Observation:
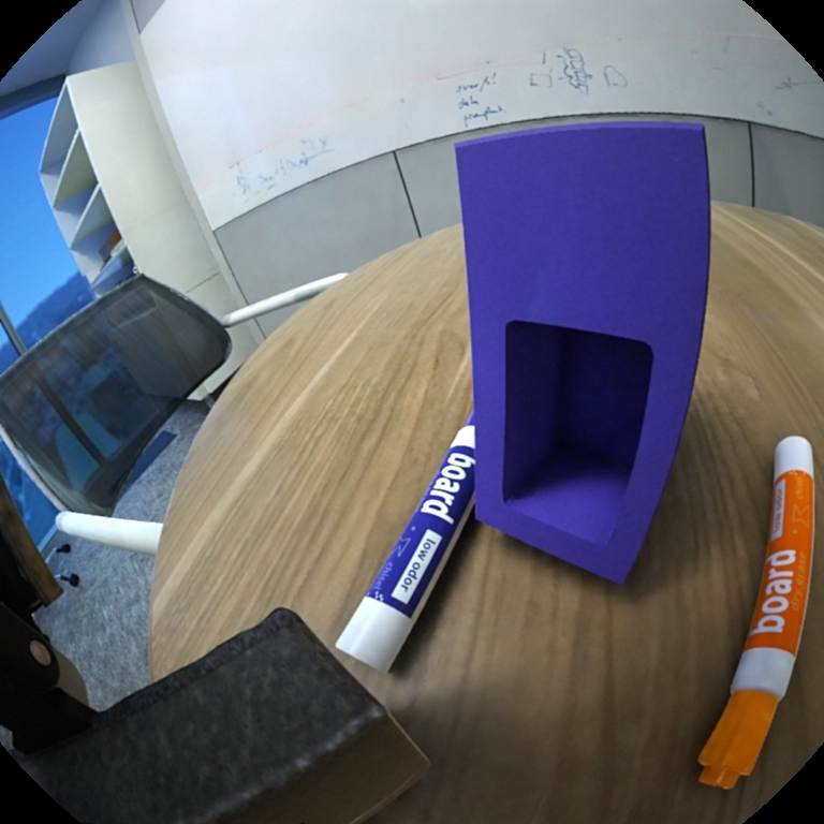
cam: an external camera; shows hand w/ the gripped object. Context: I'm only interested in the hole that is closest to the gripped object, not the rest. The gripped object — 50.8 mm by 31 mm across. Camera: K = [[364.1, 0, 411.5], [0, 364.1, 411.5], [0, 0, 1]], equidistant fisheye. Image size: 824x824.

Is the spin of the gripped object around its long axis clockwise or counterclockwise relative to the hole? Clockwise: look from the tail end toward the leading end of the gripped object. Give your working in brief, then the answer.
Across its leading end, its midline runs from [330, 660] to [418, 745]
Matched to the hole, that would run from [329, 657] to [419, 747]
So it's rolled about 5° counterclockwise
Answer: counterclockwise

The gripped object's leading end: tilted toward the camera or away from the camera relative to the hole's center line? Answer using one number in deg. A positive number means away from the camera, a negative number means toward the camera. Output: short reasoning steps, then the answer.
Leading end at [369, 701]
30 mm back along its center line: [259, 775]
If it were straight, that would be at [262, 781]
The difference has a component of 1.0 px away from the camera
At about 1.19 px/mm, that's 1.0 / 1.19 = 0.8 mm
Its tail end leans asin(0.8 / 30) = 2° that way, so its leading end points toward the camera
Answer: -2

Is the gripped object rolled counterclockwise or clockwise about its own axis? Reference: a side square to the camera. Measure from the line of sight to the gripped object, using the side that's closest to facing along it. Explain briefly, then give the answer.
Across its leading end, its midline runs from [330, 660] to [418, 745]
Square to the camera, that would run from [324, 651] to [419, 747]
So it's rolled about 26° counterclockwise
Answer: counterclockwise

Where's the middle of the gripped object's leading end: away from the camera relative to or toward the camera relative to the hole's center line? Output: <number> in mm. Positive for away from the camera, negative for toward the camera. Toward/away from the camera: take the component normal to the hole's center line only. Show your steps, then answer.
Leading end at [369, 701], hole at [565, 443]
Gap along the axis ≈ 61.4 mm
Pushed straight in, it lands at [527, 536]
Its miss has a component of 95.3 px away from the camera
Scale that way ≈ 2.8 px/mm
Offset = 95.3 / 2.8 = 34.0 mm
Answer: 34.0

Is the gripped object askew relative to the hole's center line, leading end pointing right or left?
right

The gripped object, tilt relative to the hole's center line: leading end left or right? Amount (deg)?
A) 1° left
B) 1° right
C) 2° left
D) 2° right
D
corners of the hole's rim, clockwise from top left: [504, 318], [657, 344], [607, 548], [501, 504]
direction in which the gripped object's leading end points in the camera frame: [0.71, -0.40, 0.58]
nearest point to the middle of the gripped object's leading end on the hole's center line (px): [353, 660]
